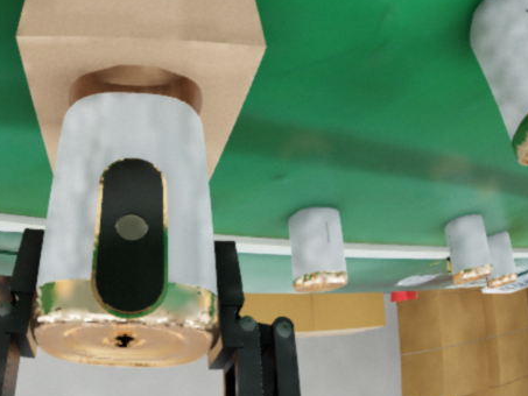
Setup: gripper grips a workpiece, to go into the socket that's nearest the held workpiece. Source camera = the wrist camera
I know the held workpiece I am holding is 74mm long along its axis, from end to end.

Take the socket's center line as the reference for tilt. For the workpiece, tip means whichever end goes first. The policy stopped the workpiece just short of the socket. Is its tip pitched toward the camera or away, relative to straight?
Its tip is pitched away from the camera.

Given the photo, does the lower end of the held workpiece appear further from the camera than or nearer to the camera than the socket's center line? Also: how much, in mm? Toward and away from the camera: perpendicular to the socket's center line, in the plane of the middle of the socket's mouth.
7.4 mm nearer

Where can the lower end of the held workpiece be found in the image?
(131, 141)

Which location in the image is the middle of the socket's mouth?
(134, 111)

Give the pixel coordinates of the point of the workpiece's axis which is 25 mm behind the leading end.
(129, 198)

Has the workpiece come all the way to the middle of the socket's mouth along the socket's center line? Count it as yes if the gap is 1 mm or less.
no

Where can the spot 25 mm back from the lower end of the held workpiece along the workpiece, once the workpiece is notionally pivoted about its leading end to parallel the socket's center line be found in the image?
(129, 205)

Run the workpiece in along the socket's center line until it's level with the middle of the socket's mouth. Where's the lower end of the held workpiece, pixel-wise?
(132, 100)
